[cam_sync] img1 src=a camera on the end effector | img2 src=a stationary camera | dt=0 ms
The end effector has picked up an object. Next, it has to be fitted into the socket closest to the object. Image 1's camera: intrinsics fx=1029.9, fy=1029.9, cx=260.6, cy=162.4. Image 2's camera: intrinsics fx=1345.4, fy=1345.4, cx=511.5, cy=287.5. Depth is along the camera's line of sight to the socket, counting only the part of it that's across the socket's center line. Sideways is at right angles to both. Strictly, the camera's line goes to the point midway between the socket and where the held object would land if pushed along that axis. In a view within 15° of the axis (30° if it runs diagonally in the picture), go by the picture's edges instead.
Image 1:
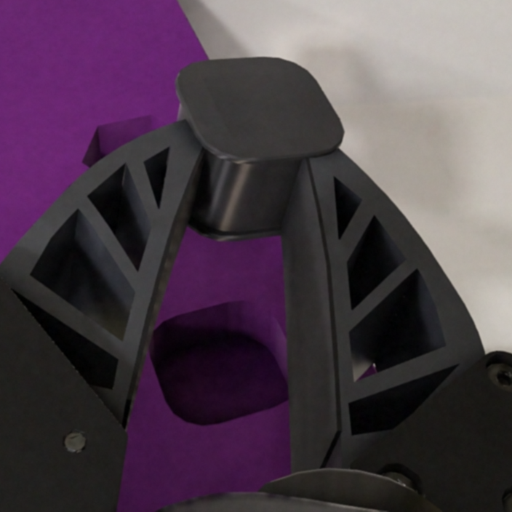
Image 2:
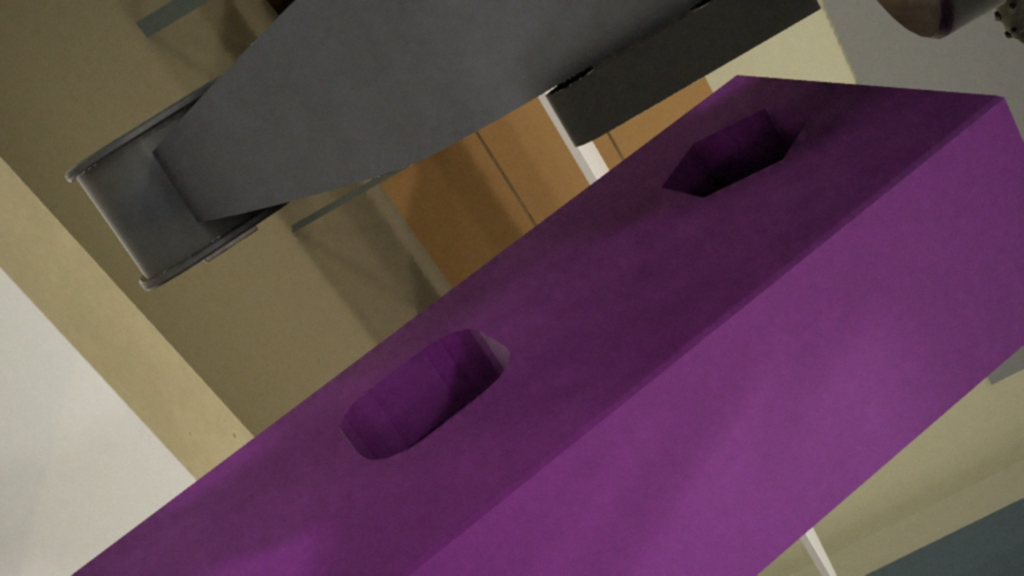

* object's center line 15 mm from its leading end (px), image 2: (168, 159)
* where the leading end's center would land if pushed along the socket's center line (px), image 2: (354, 423)
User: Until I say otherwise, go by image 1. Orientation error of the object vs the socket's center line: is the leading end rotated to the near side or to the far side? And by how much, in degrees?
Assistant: 1 degree to the near side
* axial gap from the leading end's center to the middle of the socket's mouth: 35.6 mm
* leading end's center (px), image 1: (237, 190)
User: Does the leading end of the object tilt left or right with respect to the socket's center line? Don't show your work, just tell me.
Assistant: left
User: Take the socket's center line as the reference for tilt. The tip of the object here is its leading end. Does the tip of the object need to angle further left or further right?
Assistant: Further right
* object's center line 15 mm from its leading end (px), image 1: (253, 130)
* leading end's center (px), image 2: (226, 244)
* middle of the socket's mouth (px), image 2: (422, 391)
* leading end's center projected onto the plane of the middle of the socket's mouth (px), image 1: (235, 310)
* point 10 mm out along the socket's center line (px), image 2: (389, 342)
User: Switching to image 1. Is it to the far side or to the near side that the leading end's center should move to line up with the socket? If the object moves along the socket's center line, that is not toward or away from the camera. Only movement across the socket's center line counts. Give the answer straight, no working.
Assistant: near side
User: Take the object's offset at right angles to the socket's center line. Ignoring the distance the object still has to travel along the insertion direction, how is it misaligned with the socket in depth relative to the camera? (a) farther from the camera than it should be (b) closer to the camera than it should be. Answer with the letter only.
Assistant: a
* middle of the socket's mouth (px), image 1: (223, 359)
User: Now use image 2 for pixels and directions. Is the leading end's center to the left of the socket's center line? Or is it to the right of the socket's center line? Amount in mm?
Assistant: 11.6 mm left
